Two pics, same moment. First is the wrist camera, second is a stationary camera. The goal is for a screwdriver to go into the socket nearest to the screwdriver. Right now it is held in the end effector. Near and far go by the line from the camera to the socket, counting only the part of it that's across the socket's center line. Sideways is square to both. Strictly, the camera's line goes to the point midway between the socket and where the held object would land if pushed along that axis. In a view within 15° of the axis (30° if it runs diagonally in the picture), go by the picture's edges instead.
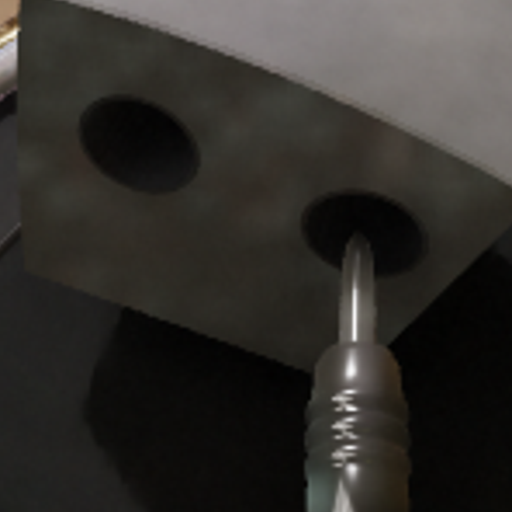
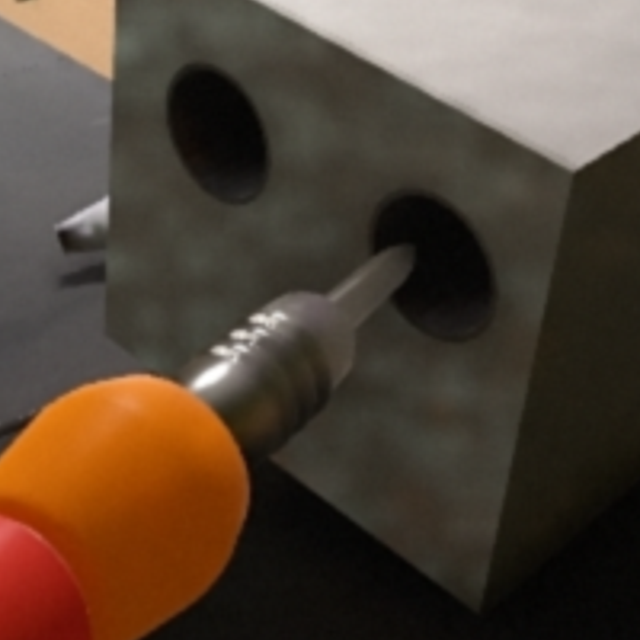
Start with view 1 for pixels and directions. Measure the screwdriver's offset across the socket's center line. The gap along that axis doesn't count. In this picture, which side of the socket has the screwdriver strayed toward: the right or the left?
It has strayed toward the left.

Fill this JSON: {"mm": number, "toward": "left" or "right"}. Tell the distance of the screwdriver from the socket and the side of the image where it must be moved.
{"mm": 0.7, "toward": "right"}

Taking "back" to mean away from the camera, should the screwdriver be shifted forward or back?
back

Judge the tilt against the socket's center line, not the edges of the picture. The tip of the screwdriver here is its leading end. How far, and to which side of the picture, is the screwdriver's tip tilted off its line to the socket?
11.4° to the left

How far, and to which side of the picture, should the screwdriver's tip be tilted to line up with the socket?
11.4° to the right
